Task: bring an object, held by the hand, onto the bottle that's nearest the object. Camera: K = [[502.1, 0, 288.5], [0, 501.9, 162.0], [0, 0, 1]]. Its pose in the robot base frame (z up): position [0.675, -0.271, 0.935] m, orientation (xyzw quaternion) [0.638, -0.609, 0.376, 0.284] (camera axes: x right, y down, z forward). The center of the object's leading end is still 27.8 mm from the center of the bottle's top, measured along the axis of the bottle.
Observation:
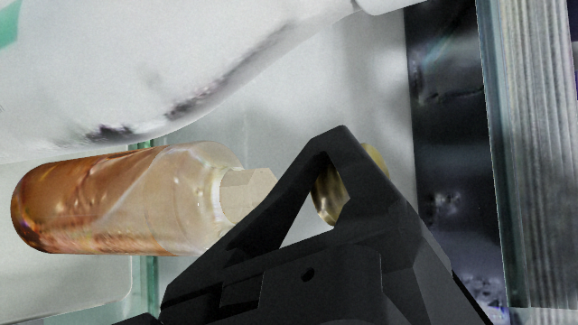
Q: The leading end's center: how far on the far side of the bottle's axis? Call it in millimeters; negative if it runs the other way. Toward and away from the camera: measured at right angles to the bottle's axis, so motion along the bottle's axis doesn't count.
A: 0.6

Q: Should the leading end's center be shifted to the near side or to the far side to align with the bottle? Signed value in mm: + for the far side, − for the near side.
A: -0.6

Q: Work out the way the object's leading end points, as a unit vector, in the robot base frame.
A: [-0.13, -0.02, -0.99]

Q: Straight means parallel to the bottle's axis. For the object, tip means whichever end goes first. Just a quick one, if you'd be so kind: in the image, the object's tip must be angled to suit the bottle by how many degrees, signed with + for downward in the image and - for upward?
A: -7°

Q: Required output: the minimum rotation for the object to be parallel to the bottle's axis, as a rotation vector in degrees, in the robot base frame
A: [1, -7, 0]

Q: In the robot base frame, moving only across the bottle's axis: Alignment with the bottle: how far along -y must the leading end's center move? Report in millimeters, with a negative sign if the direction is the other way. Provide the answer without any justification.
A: -0.6

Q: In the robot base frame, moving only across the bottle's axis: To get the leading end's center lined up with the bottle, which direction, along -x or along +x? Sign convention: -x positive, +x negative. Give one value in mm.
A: -0.1

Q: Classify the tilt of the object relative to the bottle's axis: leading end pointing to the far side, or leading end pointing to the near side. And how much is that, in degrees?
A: far side, 1°
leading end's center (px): (329, 189)
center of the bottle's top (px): (264, 193)
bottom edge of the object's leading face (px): (336, 226)
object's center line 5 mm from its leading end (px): (341, 186)
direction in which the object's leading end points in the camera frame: [-0.80, 0.22, 0.55]
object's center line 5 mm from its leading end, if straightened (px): (342, 188)
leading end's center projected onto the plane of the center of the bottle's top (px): (265, 193)
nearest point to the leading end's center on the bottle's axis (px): (328, 188)
